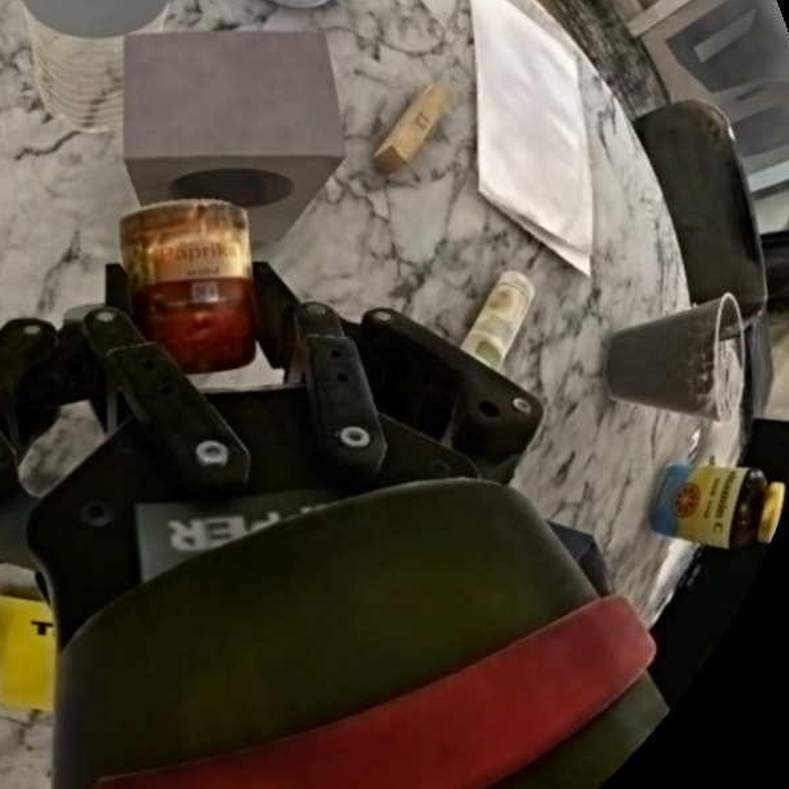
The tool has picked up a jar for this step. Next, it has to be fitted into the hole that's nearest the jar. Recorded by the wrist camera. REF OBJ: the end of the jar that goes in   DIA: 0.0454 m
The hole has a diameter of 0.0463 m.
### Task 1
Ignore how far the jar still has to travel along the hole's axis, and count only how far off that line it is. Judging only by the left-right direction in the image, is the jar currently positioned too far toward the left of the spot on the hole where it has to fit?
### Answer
Yes

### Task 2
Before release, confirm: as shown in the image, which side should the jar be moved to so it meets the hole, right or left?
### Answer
Right

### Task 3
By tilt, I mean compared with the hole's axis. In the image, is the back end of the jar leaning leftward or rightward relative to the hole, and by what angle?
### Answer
Rightward, 4°

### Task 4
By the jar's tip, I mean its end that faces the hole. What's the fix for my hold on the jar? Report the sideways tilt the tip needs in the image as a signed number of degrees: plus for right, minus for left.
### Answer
4°

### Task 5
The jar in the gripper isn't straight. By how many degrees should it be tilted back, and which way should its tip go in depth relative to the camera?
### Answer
3°, tip away from the camera
